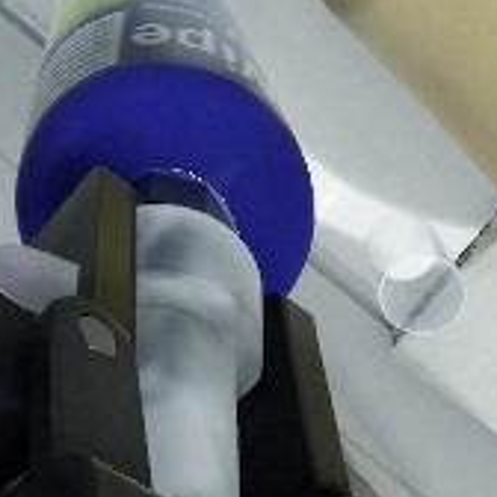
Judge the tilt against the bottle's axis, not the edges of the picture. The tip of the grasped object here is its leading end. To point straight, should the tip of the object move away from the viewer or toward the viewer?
away
